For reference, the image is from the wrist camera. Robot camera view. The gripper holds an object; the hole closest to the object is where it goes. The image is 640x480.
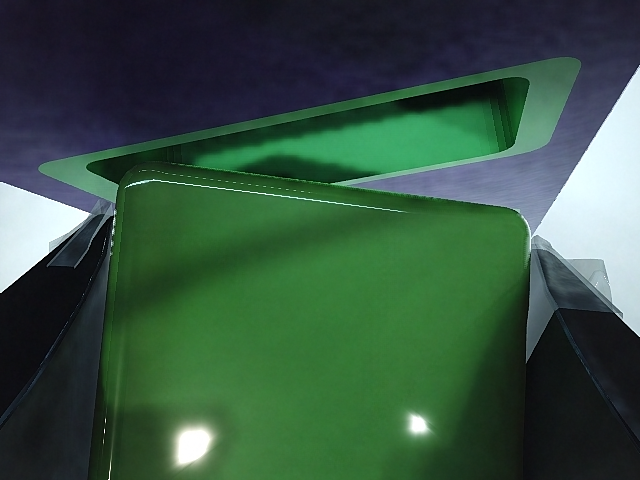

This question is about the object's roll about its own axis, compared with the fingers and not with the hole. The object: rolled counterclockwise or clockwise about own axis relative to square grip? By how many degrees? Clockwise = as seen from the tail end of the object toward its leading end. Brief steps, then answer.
Across its leading end, its midline runs from (124, 174) to (481, 218)
Square in the fingers, that would run from (129, 183) to (502, 212)
So it's rolled about 15° clockwise
Final answer: 15° clockwise
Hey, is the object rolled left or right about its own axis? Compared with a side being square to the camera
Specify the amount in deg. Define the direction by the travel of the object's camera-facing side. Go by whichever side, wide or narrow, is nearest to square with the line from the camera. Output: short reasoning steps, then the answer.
Across its leading end, its midline runs from (124, 174) to (481, 218)
Square to the camera, that would run from (132, 185) to (505, 210)
So it's rolled about 18° right
Final answer: 18° right
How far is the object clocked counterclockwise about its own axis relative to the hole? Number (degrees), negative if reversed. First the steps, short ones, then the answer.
Across its leading end, its midline runs from (124, 174) to (481, 218)
Matched to the hole, that would run from (148, 194) to (514, 203)
So it's rolled about 31° clockwise
Final answer: -31
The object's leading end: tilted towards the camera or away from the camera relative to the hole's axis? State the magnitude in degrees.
4° towards
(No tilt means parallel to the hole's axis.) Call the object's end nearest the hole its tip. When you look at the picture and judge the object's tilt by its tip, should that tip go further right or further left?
The tip should go further left.
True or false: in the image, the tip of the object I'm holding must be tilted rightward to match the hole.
False
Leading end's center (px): (319, 198)
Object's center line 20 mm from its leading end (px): (307, 375)
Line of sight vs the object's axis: 80°
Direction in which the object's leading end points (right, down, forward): [0.07, -0.99, 0.11]
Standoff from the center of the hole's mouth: 4.8 mm
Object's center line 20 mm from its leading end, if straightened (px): (341, 375)
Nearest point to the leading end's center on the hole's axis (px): (320, 197)
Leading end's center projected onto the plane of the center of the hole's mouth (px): (314, 158)
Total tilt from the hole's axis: 12°
